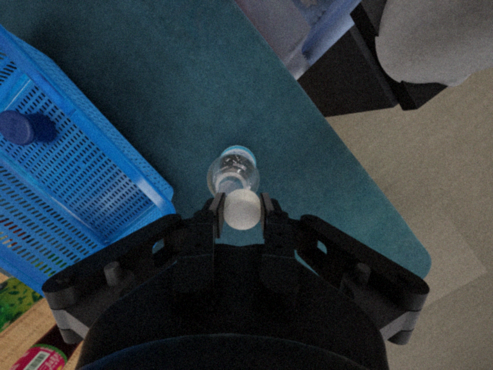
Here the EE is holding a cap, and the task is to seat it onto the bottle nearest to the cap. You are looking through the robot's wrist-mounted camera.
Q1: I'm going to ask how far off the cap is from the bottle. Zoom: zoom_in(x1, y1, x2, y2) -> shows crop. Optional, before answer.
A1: zoom_in(180, 130, 290, 240)
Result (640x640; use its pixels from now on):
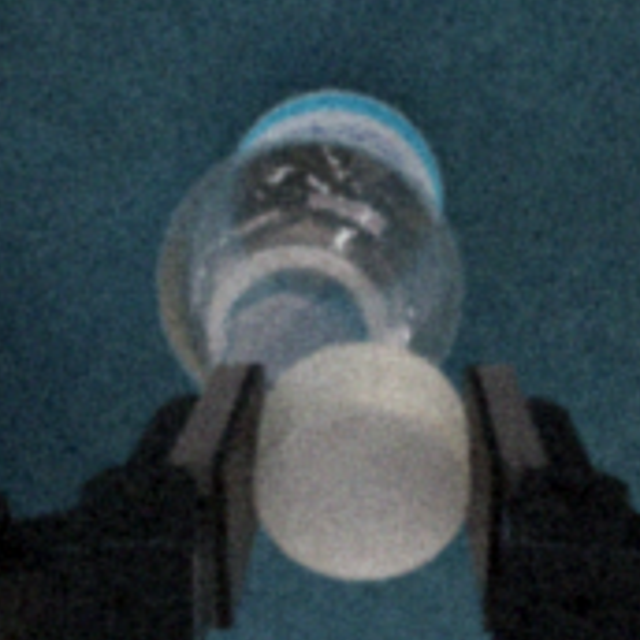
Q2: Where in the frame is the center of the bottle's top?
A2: [288, 370]
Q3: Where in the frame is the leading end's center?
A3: [364, 433]
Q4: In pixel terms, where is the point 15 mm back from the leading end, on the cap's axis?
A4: [361, 491]
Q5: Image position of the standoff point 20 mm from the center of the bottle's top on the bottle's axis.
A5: [275, 421]
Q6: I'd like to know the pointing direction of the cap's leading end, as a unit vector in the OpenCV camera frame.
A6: [0.00, -0.42, 0.91]
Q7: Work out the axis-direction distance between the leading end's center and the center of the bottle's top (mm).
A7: 9.9 mm
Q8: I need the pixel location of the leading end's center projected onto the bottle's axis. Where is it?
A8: [282, 394]
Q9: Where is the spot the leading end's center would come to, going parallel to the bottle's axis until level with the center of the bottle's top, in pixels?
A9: [365, 407]
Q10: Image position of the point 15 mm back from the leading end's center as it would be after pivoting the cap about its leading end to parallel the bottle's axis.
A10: [361, 478]
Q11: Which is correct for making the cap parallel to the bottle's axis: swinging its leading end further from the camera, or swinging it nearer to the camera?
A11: further
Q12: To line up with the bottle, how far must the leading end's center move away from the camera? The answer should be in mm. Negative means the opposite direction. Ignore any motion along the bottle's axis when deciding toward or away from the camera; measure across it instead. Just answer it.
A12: -4.2
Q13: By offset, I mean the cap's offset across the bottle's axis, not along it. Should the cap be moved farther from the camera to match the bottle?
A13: No
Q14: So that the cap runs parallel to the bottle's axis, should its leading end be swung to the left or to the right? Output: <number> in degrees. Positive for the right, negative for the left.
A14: 1.3
